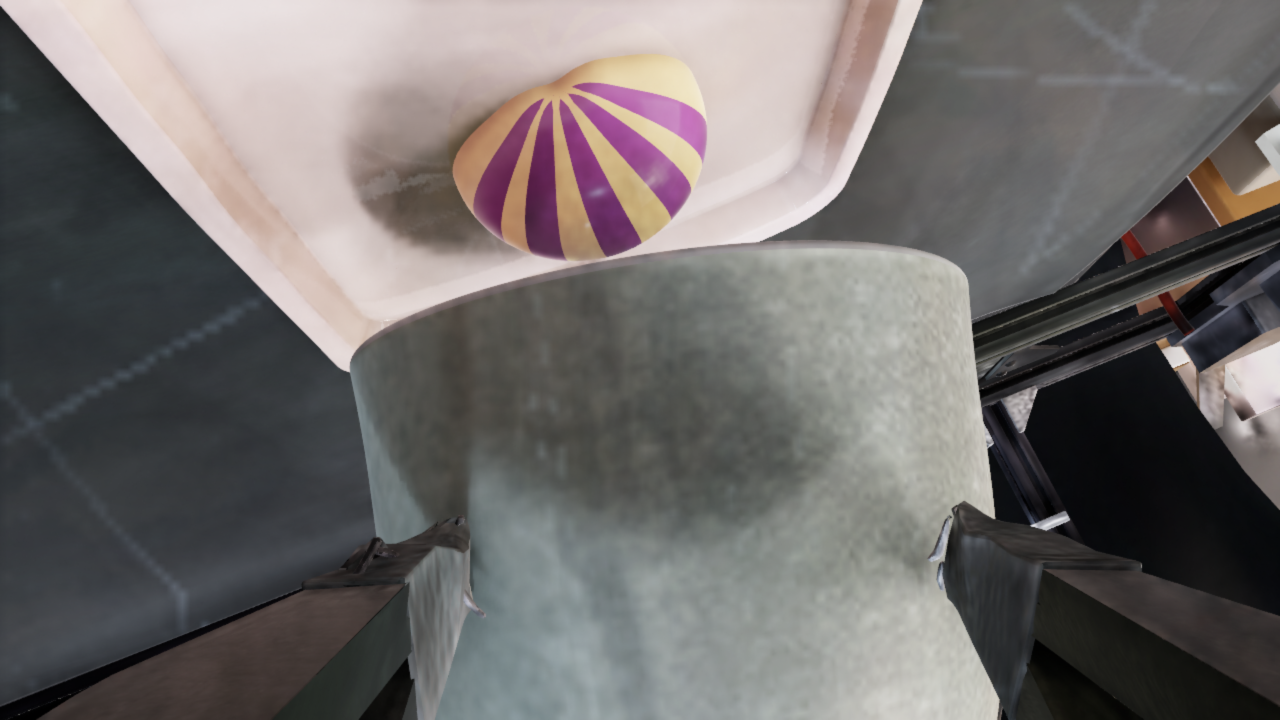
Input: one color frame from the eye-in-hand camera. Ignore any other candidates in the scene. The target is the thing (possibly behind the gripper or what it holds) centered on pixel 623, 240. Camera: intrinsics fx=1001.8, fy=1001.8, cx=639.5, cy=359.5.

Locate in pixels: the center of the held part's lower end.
(661, 333)
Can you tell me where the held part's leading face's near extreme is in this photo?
(611, 251)
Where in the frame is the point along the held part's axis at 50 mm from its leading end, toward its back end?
(694, 576)
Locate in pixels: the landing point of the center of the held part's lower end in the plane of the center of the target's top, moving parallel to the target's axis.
(624, 249)
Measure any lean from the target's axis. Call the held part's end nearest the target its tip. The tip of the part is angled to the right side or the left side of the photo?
It is angled to the right side.
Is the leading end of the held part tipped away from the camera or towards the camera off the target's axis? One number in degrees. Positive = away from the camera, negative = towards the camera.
-7
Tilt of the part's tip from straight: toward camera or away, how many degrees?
Toward, 7°
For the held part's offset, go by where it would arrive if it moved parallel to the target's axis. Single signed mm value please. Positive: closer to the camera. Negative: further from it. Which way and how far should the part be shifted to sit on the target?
5
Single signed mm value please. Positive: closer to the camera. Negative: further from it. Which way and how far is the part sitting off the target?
-5
